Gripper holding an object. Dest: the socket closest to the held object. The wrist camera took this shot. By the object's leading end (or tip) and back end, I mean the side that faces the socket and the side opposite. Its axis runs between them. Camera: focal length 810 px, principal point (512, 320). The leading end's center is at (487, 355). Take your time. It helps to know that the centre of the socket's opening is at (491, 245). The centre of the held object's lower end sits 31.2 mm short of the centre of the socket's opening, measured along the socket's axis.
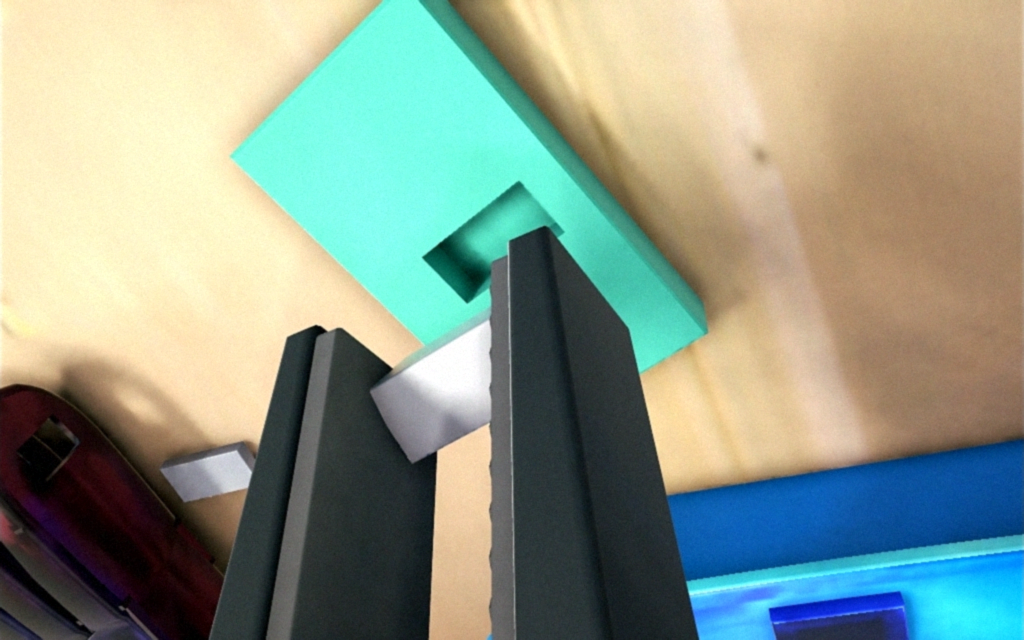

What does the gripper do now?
Swing the object's back end 13° to the right and 10° further from the camera, pivoting on its leading end. Roll it 4° anticlockwise, as seen from its back end. Shift the object 3.6 mm to the left and 1.4 mm further from the camera. Then push it straight in.
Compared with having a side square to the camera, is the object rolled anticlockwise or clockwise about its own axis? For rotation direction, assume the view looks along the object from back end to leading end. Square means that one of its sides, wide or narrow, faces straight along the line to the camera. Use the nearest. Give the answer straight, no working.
Clockwise
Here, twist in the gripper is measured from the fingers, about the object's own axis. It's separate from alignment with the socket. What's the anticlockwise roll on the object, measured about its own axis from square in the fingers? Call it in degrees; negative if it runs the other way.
9
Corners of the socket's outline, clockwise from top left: (421, 257), (518, 180), (565, 232), (467, 303)
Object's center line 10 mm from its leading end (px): (459, 385)
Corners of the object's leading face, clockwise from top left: (405, 357), (530, 281), (576, 352), (448, 422)
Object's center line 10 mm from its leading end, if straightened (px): (475, 404)
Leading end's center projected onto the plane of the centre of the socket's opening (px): (516, 243)
